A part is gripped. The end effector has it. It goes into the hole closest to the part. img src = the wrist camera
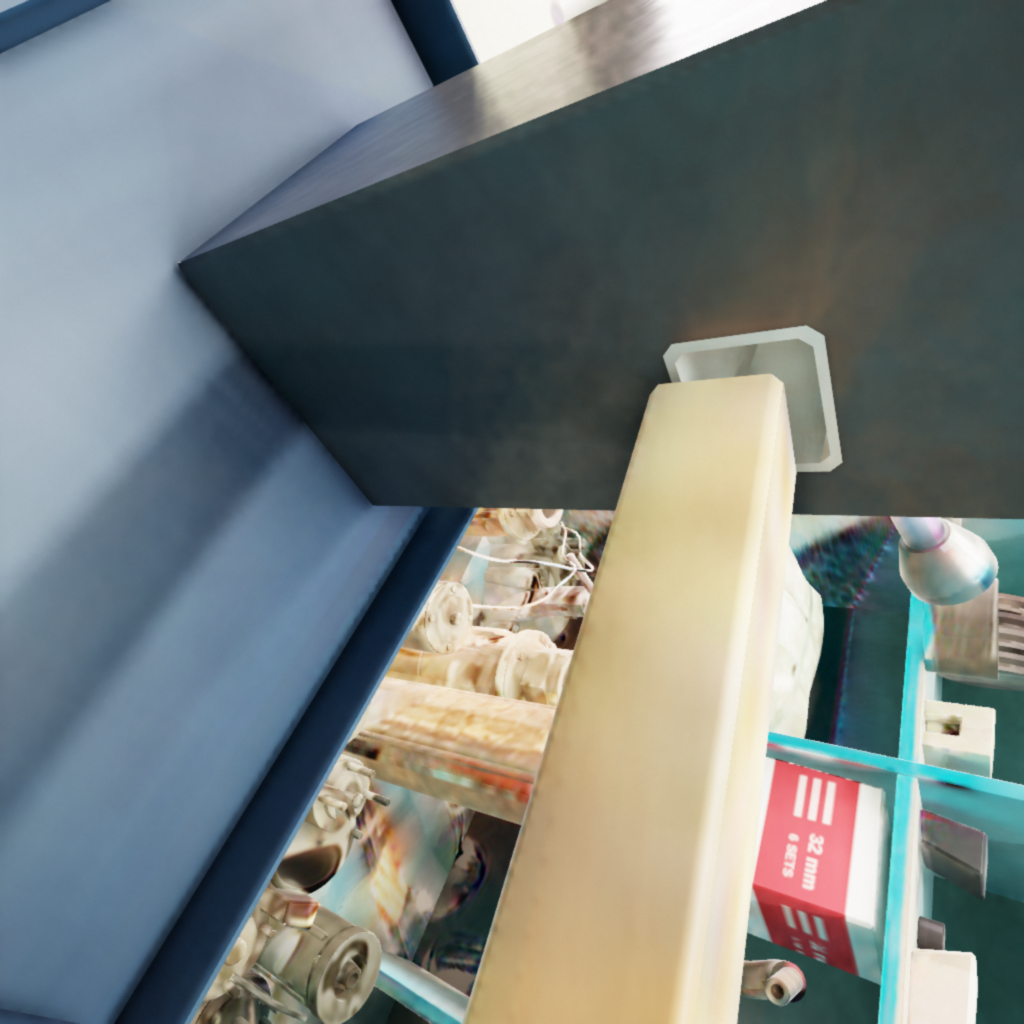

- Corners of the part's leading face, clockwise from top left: (649, 378), (783, 364), (798, 470), (681, 473)
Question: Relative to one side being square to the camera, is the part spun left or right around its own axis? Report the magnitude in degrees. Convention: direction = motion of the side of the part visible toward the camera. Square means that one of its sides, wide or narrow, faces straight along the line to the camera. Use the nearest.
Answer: 16.8° left
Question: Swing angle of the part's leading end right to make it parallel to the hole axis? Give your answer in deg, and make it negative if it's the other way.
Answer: 5.0
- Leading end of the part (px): (726, 425)
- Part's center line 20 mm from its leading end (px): (695, 579)
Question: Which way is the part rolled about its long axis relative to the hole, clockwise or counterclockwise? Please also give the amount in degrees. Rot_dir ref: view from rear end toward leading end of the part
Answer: 3.4° clockwise
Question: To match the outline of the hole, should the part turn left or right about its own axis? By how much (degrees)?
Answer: 3.4° left
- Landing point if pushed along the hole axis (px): (733, 404)
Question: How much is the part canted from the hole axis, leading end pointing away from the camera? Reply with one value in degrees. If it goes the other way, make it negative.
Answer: -2.5
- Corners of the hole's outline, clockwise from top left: (672, 354), (811, 336), (831, 462), (708, 465)
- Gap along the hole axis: 3.6 mm
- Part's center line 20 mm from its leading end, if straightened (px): (678, 569)
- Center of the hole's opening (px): (753, 409)
